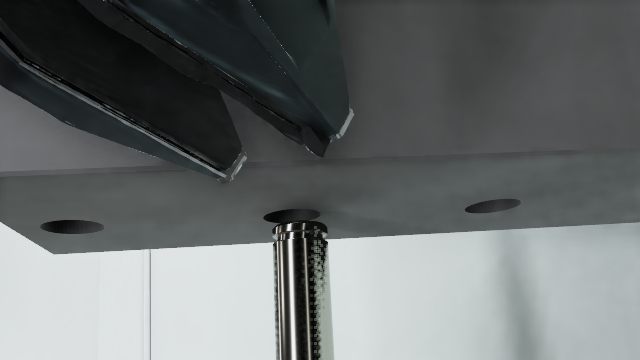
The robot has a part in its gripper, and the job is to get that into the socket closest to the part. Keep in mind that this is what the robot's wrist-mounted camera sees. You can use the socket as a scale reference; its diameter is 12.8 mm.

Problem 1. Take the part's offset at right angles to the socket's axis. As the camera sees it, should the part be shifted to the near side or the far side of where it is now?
the far side
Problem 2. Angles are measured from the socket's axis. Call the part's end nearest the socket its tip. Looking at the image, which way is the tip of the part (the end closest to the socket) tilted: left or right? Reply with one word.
right
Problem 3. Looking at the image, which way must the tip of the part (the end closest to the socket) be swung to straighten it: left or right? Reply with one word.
left
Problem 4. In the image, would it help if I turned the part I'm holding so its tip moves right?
No
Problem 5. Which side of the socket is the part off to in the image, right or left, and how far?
Right, 2 mm
